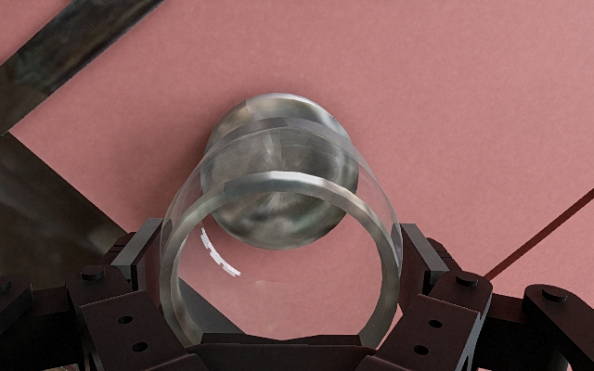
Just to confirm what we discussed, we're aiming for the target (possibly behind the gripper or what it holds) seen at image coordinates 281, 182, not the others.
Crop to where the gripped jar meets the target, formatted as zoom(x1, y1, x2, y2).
zoom(140, 91, 420, 371)
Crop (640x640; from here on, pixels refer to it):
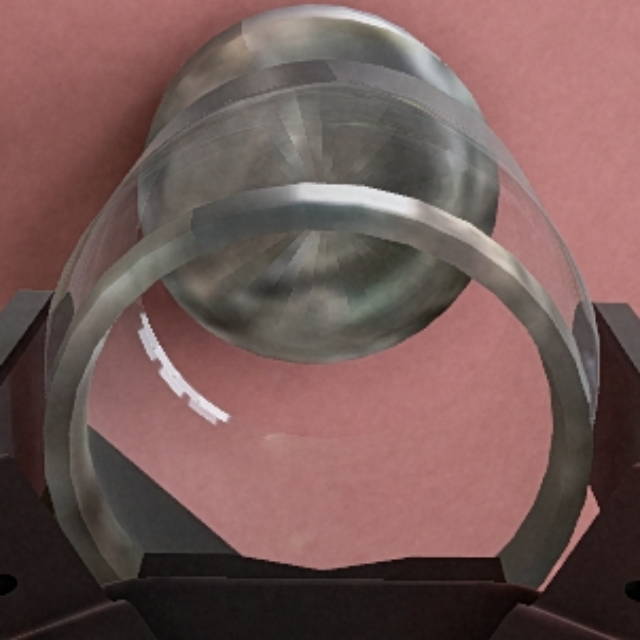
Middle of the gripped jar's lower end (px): (328, 269)
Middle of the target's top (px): (323, 208)
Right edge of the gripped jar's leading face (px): (526, 225)
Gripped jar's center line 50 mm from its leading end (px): (321, 409)
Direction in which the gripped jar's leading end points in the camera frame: [-0.01, -0.32, 0.95]
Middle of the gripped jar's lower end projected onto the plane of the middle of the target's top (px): (322, 244)
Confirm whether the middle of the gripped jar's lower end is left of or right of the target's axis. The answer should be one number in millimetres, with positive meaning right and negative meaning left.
-1.9
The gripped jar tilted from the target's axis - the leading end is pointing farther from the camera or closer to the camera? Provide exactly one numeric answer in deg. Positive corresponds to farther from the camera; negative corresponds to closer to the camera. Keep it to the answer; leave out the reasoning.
1.6
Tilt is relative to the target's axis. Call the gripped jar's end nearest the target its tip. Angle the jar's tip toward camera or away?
toward
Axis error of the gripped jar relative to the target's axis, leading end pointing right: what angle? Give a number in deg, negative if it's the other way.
6.0
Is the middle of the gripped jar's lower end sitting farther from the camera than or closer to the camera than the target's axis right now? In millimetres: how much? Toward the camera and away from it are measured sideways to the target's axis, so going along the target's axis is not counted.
Farther, 6.9 mm
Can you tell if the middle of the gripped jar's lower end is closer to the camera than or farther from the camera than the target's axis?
Farther
